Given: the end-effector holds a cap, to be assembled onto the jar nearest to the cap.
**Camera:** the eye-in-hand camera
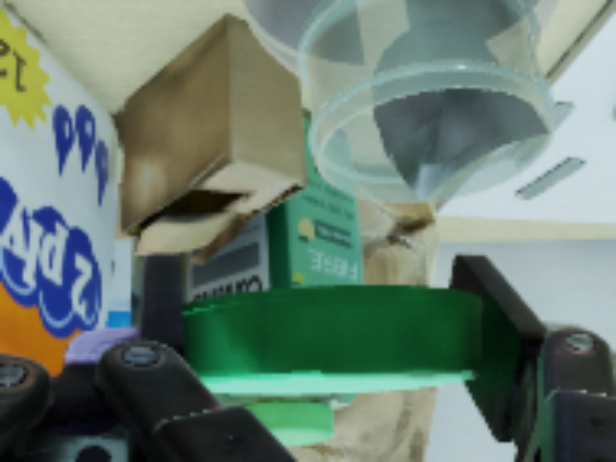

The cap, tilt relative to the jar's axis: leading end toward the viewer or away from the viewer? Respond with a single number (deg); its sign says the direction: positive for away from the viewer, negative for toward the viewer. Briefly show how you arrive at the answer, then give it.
If it were straight, the cap would be seen about 73° from end-on
It's seen about 82° from end-on
Its back end leans 82 - 73 = 9° away from the viewer, so its leading end points toward the viewer
=> -9
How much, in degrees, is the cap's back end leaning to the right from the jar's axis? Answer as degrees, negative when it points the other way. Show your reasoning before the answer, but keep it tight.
Leading end at [326, 313]
10 mm back along its center line: [327, 365]
If it were straight, that would be at [329, 364]
The difference has a component of 2.2 px to the left
At about 5.3 px/mm, that's 2.2 / 5.3 = 0.4 mm
Its back end leans asin(0.4 / 10) = 2° that way, so its leading end points to the right
=> -2
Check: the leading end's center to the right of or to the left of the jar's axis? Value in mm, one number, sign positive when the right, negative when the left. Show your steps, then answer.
Leading end at [326, 313], jar at [436, 152]
Gap along the axis ≈ 34.4 mm
Pushed straight on, it lands at [315, 154]
Its miss has a component of 119.7 px to the left
Scale that way ≈ 4.75 px/mm
Offset = 119.7 / 4.75 = 25.2 mm
=> -25.2
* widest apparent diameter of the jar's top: 240 px
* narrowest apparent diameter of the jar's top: 113 px
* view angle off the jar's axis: 63°
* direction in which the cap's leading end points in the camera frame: [0.02, -0.94, 0.34]
